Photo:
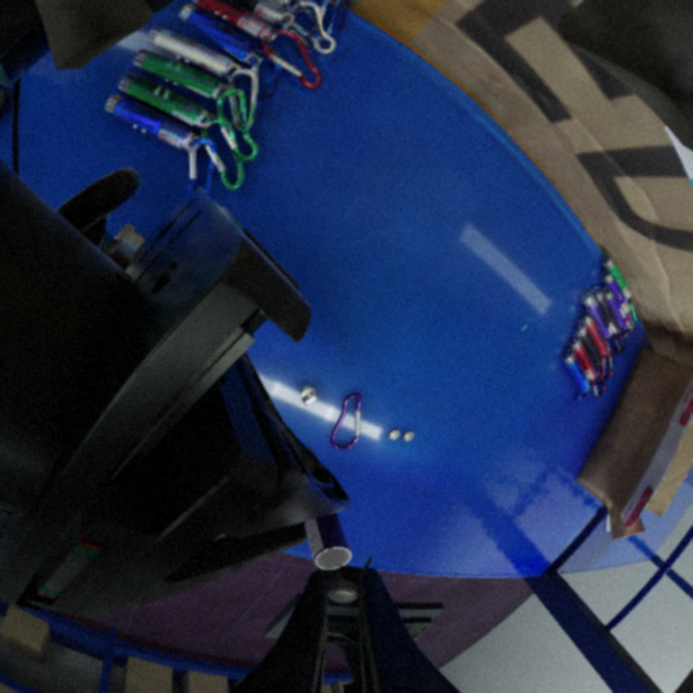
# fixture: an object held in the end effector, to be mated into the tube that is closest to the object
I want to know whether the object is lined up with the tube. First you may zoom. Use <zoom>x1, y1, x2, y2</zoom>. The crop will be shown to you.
<zoom>250, 500, 390, 640</zoom>
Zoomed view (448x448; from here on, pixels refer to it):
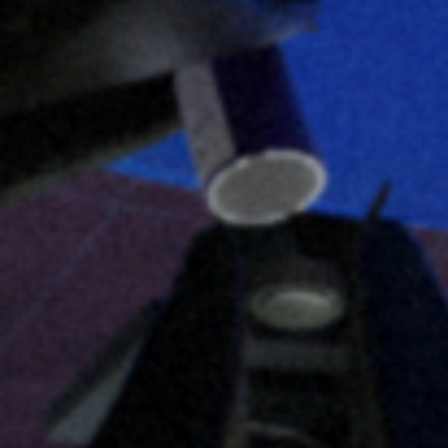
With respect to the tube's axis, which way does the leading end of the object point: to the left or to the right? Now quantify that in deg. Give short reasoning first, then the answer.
Leading end at (297, 281)
10 mm back along its center line: (296, 367)
If it were straight, that would be at (325, 367)
The difference has a component of 28.1 px to the left
At about 11.59 px/mm, that's 28.1 / 11.59 = 2.4 mm
Its tail end leans asin(2.4 / 10) = 14° that way, so its leading end points to the right
Answer: Right, 14°
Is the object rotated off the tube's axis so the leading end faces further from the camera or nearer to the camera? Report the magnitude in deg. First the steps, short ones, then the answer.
If it were straight, the object would be seen about 59° from end-on
It's seen about 55° from end-on
Its tail end leans 59 - 55 = 4° nearer to the camera, so its leading end points further from the camera
Answer: Further, 4°
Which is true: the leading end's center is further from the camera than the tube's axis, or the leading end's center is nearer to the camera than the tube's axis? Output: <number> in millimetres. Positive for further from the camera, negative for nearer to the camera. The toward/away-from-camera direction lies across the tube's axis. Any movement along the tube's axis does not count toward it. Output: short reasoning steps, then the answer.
Leading end at (297, 281), tube at (266, 188)
Gap along the axis ≈ 13.2 mm
Pushed straight in, it lands at (266, 179)
Its miss has a component of 8.3 px nearer to the camera
Scale that way ≈ 5.58 px/mm
Offset = 8.3 / 5.58 = 1.5 mm
Answer: -1.5
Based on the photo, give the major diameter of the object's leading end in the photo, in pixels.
96 px
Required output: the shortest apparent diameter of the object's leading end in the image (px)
49 px
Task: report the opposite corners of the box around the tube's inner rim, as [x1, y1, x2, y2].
[214, 155, 317, 218]
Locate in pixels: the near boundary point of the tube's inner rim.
(257, 158)
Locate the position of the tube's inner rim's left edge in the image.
(214, 200)
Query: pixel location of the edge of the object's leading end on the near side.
(290, 255)
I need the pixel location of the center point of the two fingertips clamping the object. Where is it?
(300, 262)
